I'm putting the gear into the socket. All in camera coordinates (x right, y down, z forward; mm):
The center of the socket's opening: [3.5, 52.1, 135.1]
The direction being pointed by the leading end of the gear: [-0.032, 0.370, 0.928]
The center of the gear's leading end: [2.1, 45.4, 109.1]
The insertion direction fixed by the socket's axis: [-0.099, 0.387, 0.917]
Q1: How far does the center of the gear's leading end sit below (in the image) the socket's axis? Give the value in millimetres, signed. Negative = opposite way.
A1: 4
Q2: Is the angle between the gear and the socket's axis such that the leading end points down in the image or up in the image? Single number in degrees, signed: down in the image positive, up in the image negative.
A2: -1
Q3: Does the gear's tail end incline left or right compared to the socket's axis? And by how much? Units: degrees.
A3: Left, 4°
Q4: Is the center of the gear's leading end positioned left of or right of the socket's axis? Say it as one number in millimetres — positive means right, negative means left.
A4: -4
